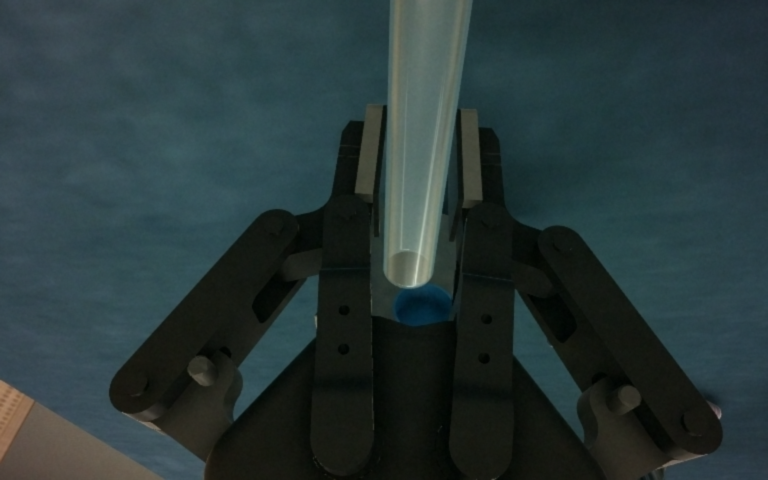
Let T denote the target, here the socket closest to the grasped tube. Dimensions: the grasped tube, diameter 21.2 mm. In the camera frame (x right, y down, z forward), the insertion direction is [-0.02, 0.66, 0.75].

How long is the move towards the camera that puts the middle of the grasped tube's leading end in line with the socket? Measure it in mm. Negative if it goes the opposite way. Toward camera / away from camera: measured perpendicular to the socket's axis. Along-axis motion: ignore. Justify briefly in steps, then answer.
Leading end at (408, 268), socket at (424, 308)
Gap along the axis ≈ 9.9 mm
Pushed straight in, it lands at (407, 283)
Its miss has a component of 23.2 px farther from the camera
Scale that way ≈ 1.92 px/mm
Offset = 23.2 / 1.92 = 12.1 mm
Final answer: 12.1

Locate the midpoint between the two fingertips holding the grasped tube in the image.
(419, 142)

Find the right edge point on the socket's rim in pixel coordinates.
(454, 312)

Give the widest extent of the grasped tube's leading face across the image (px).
50 px

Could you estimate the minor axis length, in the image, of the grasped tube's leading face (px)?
39 px

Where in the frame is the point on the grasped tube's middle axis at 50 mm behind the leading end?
(415, 179)

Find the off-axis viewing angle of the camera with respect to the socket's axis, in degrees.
34°

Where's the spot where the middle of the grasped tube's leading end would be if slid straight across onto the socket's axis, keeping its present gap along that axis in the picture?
(426, 294)
